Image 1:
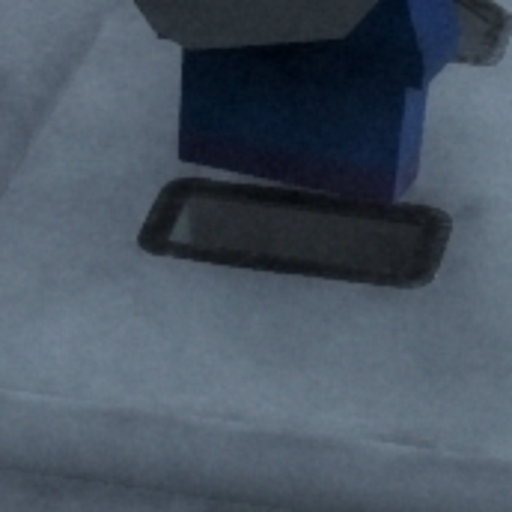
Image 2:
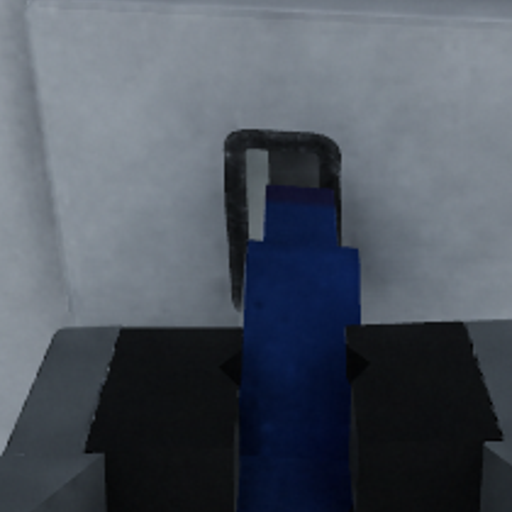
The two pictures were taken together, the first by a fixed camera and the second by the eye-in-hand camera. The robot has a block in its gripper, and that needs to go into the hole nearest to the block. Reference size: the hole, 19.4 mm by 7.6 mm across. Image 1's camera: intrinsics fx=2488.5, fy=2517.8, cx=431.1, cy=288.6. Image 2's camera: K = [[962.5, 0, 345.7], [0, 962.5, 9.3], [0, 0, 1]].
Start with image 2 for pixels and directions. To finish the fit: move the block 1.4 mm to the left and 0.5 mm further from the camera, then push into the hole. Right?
No. Tilt the block's tail end 10° to the left, pivoting on its leading end. Turn it 8° anticlockwise, as seen from its tail end. Then make that move, and push it straight in.
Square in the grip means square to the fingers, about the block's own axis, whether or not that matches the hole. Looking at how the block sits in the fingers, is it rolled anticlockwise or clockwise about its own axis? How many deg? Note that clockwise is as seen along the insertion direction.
5° clockwise
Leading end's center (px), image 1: (297, 169)
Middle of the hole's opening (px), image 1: (295, 230)
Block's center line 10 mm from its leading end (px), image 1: (307, 48)
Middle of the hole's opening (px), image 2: (283, 230)
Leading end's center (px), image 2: (290, 260)
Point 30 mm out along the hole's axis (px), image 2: (213, 476)
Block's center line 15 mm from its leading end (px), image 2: (291, 379)
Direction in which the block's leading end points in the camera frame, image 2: [-0.06, -0.44, 0.90]
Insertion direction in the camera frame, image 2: [0.12, -0.41, 0.91]
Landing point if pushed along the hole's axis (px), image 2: (298, 230)
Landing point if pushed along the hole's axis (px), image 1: (297, 220)
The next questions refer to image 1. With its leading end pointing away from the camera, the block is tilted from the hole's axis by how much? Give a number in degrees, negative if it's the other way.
-9
